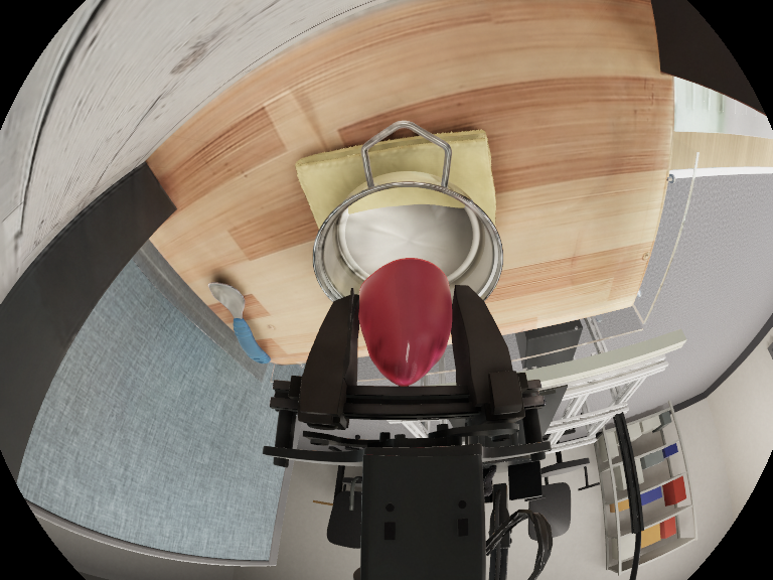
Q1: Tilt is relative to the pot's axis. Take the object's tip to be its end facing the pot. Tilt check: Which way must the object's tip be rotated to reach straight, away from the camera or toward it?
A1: The tip must be rotated 7° away from the camera.

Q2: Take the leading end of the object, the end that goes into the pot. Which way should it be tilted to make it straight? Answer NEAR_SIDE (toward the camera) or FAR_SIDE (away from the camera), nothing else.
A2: FAR_SIDE

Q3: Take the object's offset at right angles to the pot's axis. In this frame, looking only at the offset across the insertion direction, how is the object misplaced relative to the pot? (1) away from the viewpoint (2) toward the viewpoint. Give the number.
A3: 2

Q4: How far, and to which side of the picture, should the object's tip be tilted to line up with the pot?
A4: 3° to the right

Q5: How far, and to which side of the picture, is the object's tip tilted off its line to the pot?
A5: 3° to the left

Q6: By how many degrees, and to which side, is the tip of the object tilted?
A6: 3° to the left
